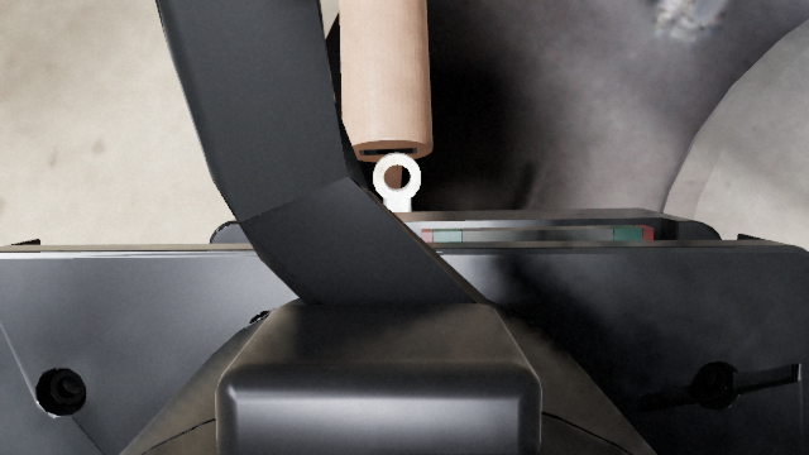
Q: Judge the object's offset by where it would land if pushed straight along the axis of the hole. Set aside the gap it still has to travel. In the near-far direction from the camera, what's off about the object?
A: It's too near the camera.
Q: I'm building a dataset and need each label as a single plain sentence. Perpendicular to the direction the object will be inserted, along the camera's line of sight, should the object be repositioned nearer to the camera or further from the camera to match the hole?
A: It should be repositioned further from the camera.
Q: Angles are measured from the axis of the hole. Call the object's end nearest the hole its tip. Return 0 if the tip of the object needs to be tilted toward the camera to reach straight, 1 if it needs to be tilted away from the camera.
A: 1
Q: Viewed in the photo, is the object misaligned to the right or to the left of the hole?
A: Right
